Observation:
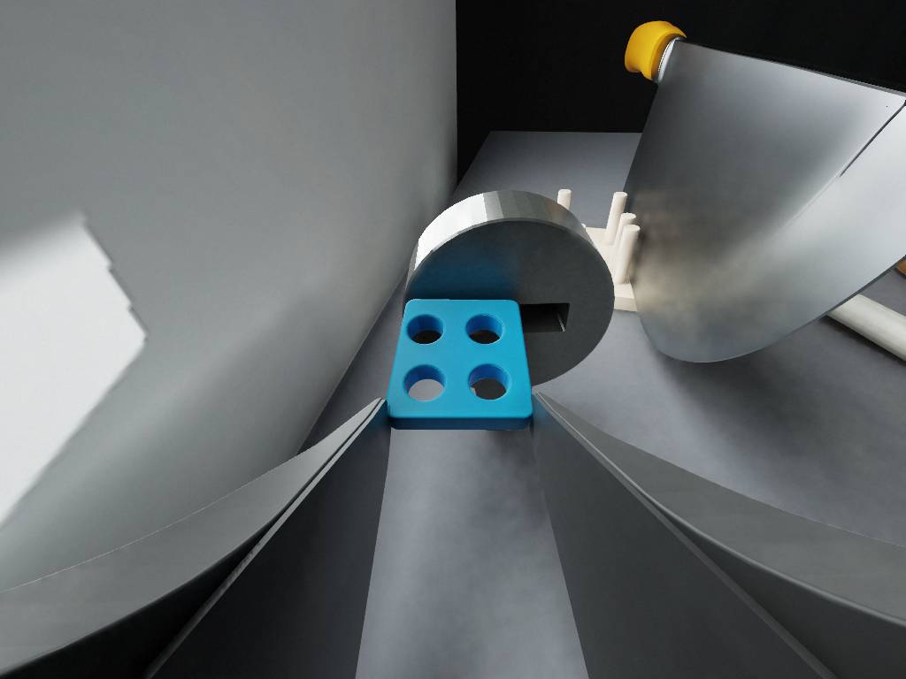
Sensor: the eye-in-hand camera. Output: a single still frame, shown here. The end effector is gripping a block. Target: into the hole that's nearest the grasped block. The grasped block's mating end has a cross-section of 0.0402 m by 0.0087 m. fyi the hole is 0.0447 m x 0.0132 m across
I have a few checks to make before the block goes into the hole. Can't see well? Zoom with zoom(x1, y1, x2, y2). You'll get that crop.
zoom(300, 140, 640, 480)
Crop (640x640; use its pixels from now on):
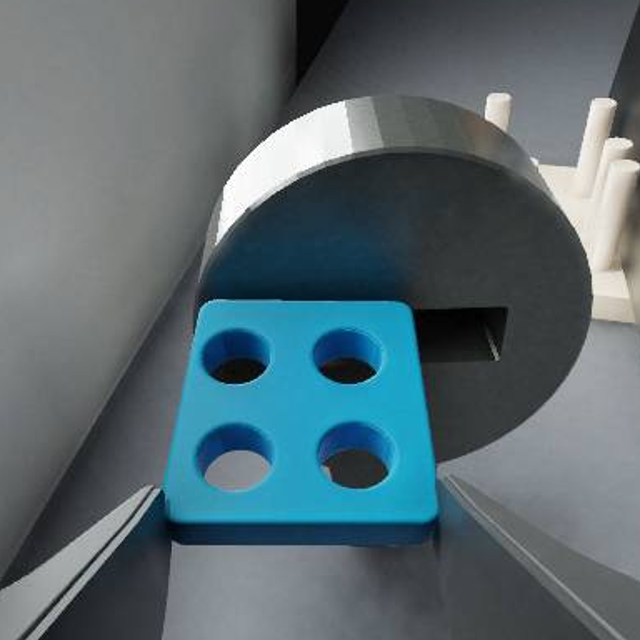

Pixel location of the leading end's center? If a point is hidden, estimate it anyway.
(304, 313)

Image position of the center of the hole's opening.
(390, 338)

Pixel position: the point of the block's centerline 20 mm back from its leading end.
(303, 401)

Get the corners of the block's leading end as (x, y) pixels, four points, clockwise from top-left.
(202, 298), (405, 297), (401, 327), (208, 328)

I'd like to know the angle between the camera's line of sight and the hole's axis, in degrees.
37

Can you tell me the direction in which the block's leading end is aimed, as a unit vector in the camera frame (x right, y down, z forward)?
[0.02, -0.81, 0.59]

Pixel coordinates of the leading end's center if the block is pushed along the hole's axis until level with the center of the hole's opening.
(303, 304)

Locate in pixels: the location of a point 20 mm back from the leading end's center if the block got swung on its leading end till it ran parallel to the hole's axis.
(305, 381)

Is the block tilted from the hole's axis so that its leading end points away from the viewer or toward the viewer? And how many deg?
14° toward

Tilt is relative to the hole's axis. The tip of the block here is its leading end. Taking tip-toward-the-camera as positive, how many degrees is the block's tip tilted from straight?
14 degrees

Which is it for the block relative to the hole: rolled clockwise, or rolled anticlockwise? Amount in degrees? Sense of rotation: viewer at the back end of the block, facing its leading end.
1° clockwise

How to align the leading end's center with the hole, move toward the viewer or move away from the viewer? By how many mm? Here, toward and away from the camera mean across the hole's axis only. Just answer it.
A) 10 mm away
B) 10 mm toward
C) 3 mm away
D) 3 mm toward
A

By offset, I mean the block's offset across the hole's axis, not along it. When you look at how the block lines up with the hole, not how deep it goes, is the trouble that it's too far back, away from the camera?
No

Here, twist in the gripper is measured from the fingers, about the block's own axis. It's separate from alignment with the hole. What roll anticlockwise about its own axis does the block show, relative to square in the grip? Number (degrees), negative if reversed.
0

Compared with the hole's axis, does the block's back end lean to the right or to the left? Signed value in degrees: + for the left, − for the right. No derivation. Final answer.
3
